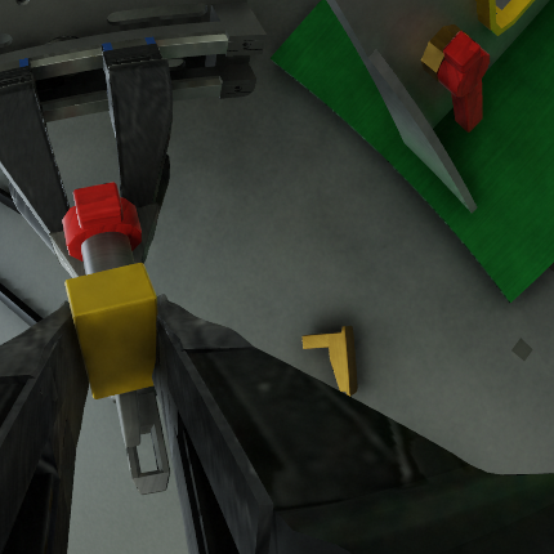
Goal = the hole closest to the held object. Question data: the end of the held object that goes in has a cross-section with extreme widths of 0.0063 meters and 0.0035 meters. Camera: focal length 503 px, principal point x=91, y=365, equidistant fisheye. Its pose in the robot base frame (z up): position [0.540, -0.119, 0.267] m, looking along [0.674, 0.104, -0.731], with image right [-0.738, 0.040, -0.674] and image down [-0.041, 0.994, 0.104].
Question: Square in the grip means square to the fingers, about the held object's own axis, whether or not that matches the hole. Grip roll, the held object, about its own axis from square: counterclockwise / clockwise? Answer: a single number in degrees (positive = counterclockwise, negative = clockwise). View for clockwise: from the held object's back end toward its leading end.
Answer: 11

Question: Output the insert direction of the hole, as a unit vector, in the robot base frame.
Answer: [0.57, 0.36, -0.74]

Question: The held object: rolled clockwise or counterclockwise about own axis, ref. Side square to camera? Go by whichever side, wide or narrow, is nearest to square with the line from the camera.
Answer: Counterclockwise

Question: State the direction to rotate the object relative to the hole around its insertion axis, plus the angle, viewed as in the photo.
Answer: clockwise, 4°

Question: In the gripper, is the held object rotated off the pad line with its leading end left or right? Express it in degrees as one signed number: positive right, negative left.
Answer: 1

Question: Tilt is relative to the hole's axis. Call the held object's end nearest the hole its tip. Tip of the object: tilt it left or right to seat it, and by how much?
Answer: Left by 2°

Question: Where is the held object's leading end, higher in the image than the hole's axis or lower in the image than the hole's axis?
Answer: Higher

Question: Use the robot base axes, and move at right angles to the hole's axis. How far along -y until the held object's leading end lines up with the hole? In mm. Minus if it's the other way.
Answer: -2

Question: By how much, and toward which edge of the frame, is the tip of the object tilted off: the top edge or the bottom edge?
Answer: 20° toward the bottom edge

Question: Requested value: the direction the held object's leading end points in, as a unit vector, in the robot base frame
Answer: [0.43, 0.65, -0.62]
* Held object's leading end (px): x=131, y=439
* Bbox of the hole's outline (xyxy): [132, 427, 160, 474]
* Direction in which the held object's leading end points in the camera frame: [0.13, 0.57, 0.81]

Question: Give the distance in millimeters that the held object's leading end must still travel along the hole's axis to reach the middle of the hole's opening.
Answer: Hard to tell from nearly end-on: probably 0 to 12 mm. A look from the side would help.
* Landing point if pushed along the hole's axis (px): x=132, y=441
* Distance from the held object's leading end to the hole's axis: 4 mm
